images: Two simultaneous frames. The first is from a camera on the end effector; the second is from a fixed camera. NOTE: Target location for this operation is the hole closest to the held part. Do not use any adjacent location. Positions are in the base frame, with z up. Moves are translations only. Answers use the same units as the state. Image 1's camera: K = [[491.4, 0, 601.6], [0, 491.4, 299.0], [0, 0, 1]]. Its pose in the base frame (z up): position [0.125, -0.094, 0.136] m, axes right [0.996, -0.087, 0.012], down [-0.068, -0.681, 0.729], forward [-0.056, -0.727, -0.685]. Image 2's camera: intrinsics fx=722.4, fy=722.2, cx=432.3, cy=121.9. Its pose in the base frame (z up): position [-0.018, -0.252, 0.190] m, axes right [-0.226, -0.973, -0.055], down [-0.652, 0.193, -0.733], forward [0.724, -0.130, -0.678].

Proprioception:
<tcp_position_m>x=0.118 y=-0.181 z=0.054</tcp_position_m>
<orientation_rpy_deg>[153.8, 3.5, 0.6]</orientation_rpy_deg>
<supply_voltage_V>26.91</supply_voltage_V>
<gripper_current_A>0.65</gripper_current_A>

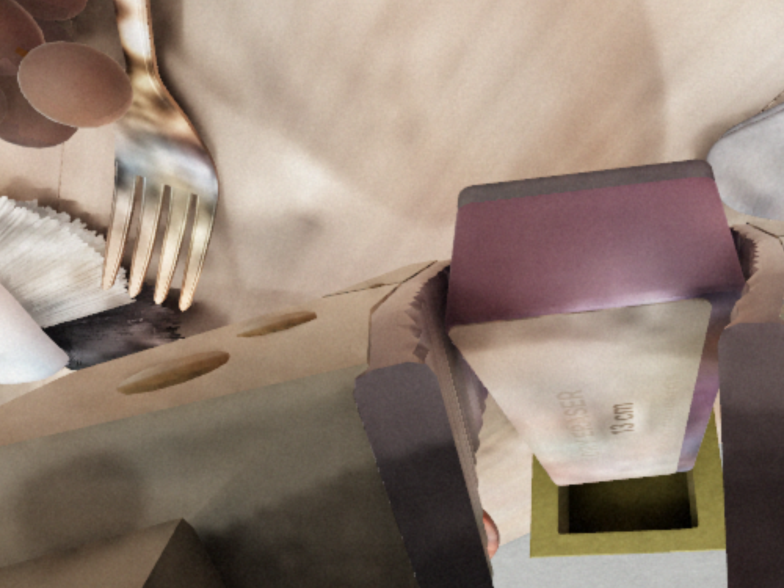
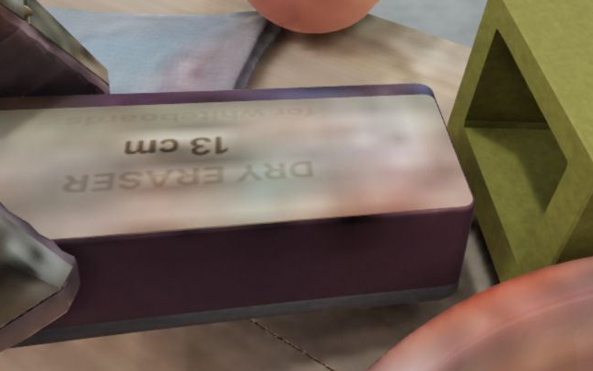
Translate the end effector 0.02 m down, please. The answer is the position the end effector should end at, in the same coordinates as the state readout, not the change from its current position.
x=0.118 y=-0.181 z=0.034

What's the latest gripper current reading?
0.65 A
